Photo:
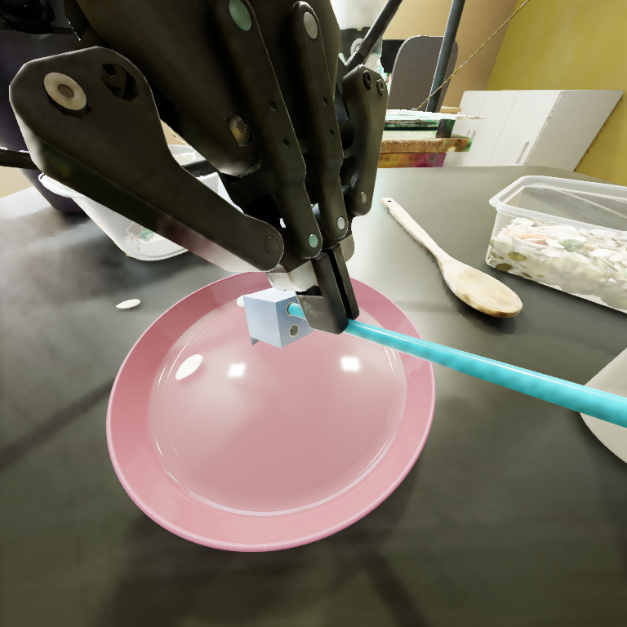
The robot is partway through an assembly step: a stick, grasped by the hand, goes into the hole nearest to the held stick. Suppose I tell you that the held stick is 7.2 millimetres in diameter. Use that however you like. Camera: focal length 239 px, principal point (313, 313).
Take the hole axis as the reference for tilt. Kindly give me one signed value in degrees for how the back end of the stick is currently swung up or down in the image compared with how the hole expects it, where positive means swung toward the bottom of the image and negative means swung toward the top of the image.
+4°
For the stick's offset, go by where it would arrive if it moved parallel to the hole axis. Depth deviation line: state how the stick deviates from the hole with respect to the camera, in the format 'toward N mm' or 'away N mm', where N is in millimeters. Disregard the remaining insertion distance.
toward 3 mm
